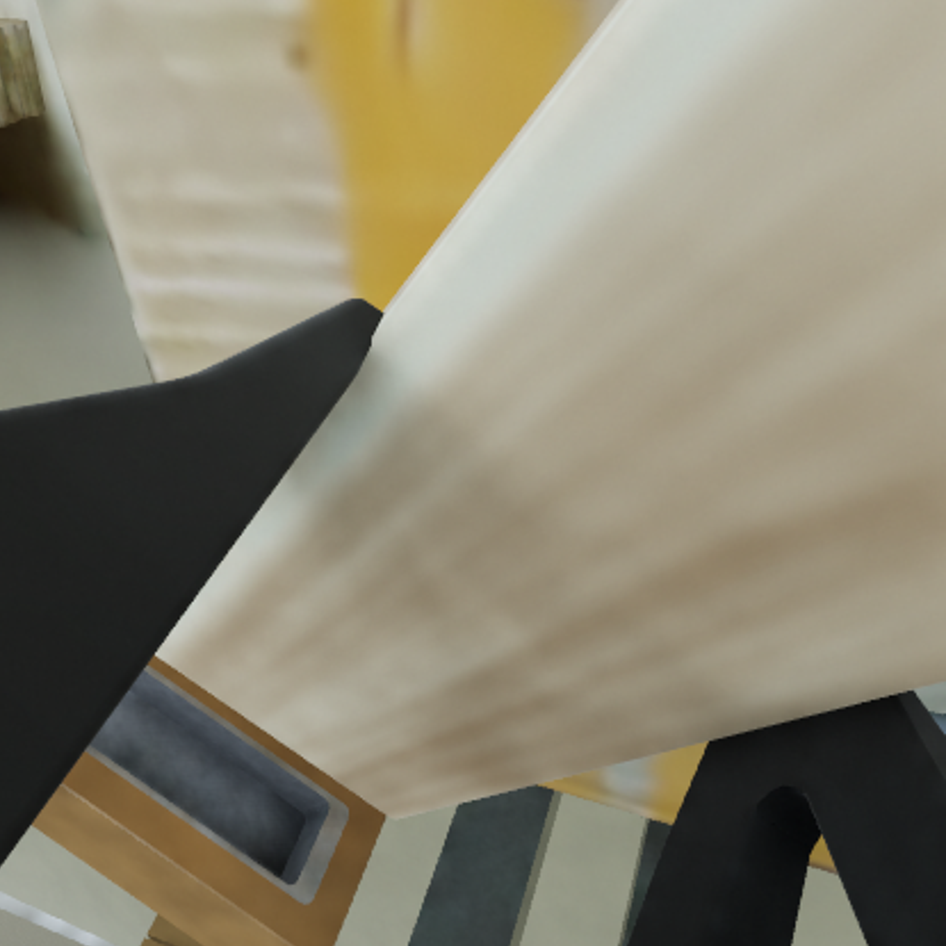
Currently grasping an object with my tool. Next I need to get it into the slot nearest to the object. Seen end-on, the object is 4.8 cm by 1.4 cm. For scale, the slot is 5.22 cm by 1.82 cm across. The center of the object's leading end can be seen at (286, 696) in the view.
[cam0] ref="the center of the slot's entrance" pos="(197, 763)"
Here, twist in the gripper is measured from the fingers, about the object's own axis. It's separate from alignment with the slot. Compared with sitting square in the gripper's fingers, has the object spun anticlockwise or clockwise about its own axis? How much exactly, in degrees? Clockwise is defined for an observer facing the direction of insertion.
1° clockwise
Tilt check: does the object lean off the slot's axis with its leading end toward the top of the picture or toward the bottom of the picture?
Up
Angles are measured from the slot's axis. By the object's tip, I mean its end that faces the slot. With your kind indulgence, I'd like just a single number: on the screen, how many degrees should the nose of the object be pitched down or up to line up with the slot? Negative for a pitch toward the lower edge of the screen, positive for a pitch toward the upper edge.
-8°
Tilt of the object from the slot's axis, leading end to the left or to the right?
Right
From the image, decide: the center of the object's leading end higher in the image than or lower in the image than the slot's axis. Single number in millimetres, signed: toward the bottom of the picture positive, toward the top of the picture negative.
0
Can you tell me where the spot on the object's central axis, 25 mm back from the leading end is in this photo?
(348, 657)
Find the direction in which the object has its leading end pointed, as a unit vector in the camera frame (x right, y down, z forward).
[-0.27, 0.39, 0.88]
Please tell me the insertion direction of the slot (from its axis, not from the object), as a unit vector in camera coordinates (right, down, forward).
[-0.38, 0.50, 0.78]
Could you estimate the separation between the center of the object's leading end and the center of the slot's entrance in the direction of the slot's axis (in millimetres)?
36
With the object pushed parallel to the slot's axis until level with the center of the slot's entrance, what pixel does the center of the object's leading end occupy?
(201, 764)
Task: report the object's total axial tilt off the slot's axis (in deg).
10
